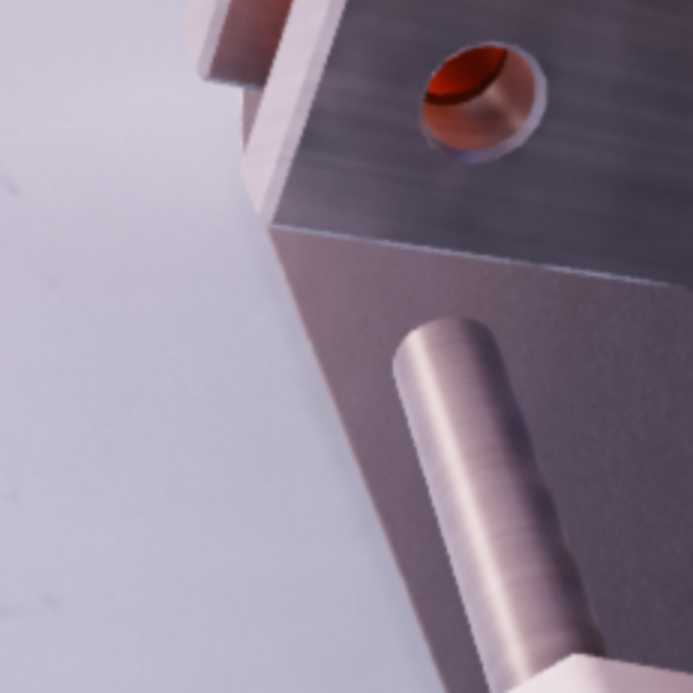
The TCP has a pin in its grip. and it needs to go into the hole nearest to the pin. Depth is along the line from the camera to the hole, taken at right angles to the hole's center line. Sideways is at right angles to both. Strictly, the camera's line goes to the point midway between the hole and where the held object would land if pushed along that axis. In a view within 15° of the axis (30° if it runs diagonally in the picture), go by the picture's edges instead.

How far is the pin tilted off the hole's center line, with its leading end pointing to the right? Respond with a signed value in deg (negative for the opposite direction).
6
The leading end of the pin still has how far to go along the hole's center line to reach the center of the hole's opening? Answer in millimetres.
7 mm
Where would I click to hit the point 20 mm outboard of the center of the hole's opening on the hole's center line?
[607, 311]
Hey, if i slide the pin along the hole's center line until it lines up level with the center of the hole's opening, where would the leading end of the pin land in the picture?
[409, 280]
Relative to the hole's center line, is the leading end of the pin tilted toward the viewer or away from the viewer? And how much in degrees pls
2 deg toward
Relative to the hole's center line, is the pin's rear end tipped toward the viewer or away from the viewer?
Away
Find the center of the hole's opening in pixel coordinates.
[482, 102]
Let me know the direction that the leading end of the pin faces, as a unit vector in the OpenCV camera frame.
[-0.26, -0.71, 0.66]
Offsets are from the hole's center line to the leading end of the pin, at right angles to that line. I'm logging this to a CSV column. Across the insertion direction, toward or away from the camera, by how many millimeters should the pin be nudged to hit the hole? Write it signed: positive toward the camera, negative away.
8
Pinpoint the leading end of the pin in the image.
[442, 348]
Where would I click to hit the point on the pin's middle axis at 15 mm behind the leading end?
[506, 541]
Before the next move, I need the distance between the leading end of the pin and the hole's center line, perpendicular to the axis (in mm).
12
